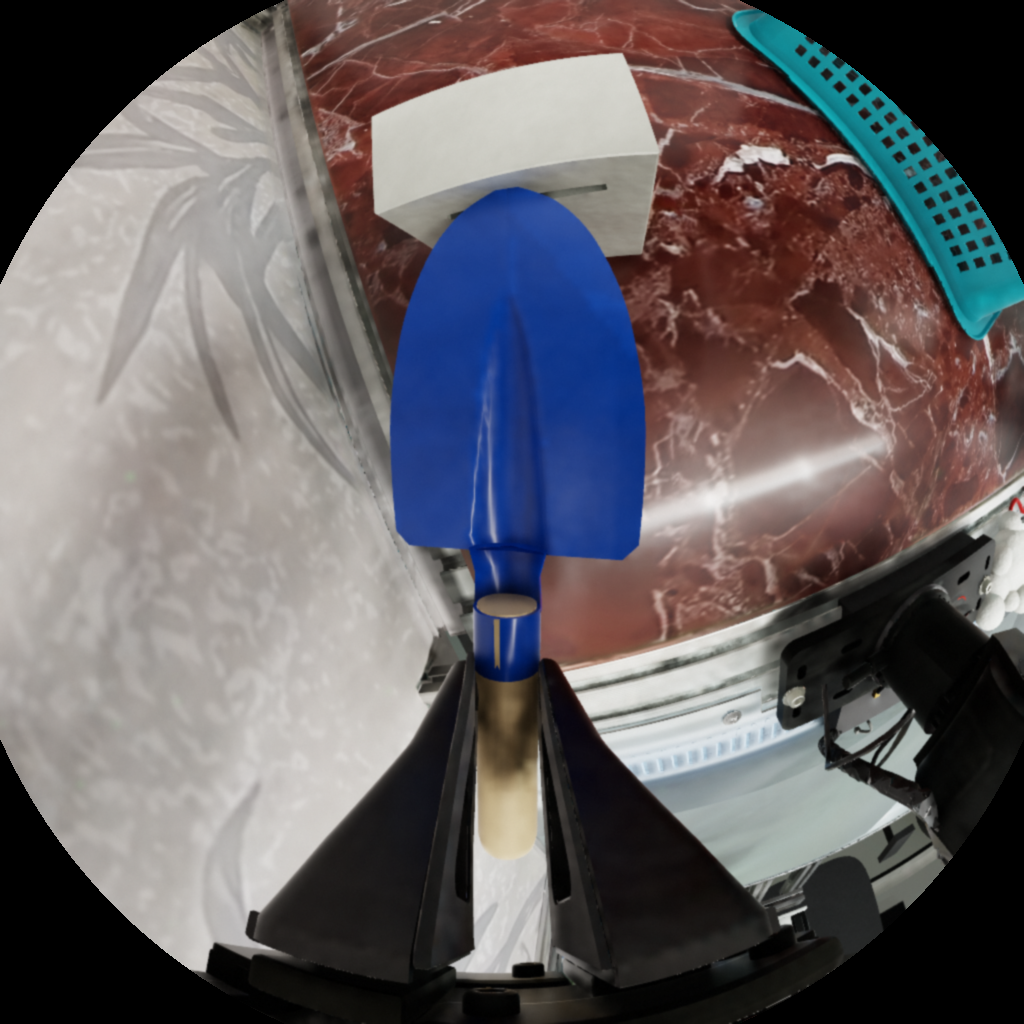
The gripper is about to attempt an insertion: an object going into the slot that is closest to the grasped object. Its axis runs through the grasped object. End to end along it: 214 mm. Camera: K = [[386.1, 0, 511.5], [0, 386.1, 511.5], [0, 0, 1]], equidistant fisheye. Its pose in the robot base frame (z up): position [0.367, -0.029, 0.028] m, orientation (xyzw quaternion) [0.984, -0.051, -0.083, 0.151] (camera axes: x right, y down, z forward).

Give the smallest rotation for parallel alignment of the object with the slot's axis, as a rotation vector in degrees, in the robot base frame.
[7, 0, 6]

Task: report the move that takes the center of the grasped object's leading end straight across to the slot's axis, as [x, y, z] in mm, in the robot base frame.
[3.9, 0.0, -9.1]

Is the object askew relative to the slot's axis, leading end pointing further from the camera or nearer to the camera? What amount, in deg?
Further, 7 degrees

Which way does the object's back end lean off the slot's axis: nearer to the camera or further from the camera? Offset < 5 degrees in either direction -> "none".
Nearer

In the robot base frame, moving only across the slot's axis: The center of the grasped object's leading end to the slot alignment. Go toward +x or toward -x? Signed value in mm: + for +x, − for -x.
3.9

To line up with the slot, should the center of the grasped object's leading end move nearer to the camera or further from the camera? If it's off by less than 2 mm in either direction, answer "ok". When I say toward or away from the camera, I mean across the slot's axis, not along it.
Further

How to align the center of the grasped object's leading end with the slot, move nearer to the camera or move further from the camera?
Further

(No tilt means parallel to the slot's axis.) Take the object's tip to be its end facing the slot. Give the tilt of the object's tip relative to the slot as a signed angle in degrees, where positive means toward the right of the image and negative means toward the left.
+6°

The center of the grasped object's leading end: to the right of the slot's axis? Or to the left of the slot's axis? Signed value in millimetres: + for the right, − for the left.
-4.5

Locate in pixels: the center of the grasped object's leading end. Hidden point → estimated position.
(506, 189)

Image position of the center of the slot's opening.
(525, 200)

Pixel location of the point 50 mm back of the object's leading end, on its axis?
(507, 364)

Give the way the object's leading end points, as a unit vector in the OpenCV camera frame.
[0.00, -0.98, -0.18]

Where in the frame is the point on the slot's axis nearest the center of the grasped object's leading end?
(526, 201)
